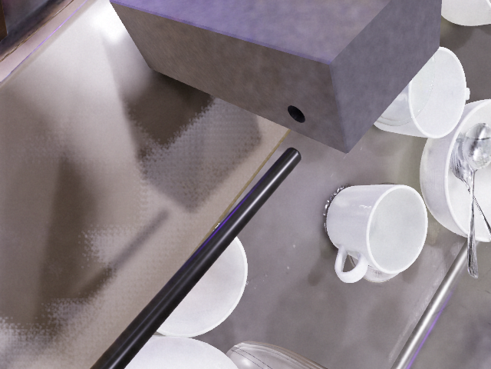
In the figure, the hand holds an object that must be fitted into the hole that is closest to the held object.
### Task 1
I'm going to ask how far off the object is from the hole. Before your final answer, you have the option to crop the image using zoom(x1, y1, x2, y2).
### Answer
zoom(200, 100, 370, 270)
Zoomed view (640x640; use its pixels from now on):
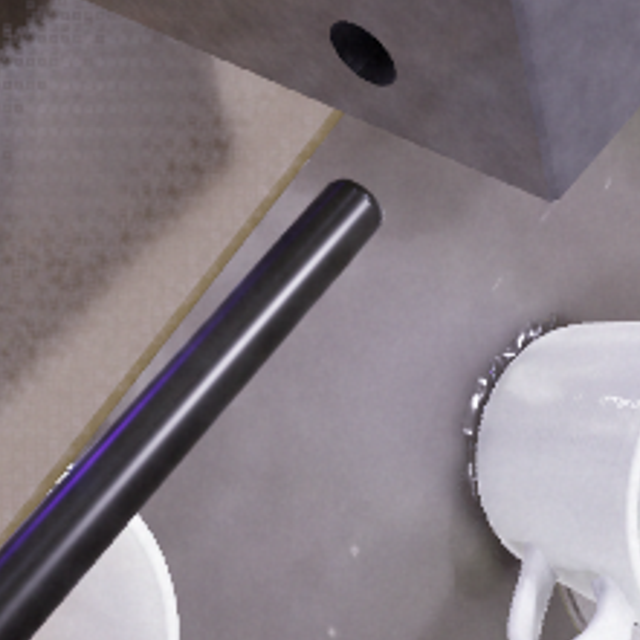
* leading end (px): [362, 196]
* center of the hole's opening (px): [362, 54]
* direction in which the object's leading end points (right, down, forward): [0.64, -0.72, 0.26]
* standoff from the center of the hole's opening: 7.6 mm
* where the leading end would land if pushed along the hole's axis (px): [432, 120]
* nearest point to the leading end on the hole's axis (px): [291, 128]
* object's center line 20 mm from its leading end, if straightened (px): [163, 411]
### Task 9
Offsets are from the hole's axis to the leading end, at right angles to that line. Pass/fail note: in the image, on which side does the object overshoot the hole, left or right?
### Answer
Right
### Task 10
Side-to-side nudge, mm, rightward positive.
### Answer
-6.5 mm
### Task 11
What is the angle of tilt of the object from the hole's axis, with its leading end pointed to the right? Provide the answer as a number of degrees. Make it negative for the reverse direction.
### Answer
-1
